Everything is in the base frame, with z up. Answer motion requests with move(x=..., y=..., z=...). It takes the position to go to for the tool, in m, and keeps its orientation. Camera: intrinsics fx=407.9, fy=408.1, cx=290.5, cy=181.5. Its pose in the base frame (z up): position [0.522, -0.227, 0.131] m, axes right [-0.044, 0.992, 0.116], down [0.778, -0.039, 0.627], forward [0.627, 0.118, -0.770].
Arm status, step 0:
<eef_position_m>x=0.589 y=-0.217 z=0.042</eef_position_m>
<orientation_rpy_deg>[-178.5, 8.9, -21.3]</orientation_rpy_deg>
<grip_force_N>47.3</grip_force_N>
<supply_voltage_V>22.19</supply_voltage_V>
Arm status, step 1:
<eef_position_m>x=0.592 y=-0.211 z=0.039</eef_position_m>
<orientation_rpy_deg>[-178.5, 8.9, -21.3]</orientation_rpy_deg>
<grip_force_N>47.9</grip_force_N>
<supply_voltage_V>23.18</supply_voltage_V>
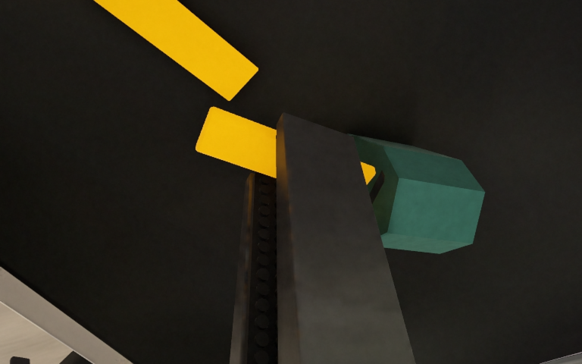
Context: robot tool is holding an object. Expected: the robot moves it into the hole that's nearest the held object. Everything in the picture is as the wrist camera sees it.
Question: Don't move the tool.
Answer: move(x=0.592, y=-0.211, z=0.039)
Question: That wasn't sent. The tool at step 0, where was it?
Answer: x=0.589 y=-0.217 z=0.042
